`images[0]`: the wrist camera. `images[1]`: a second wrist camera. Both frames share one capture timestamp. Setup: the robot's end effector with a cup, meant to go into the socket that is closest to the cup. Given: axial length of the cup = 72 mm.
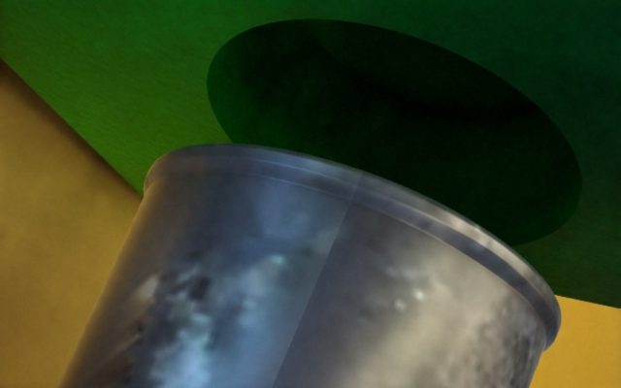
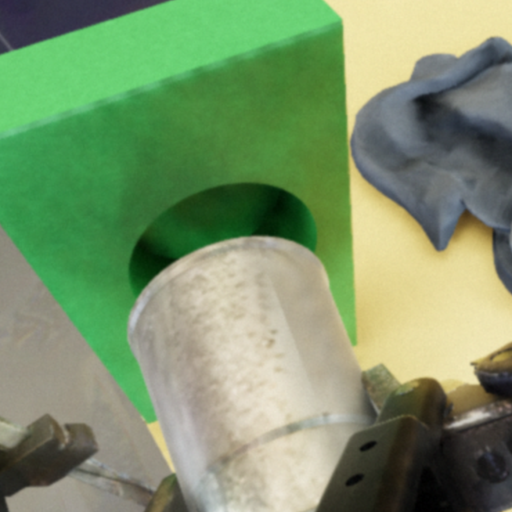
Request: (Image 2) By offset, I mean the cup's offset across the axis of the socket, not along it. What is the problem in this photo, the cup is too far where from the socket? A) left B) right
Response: A
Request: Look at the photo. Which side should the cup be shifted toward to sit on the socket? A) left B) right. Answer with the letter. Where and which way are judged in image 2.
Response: B
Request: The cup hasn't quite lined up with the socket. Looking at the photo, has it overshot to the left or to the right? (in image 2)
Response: It has overshot to the left.
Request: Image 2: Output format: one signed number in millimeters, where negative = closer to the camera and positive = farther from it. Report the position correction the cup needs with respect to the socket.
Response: 4
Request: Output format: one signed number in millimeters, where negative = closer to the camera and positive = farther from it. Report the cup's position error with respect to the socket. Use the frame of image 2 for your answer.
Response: -4
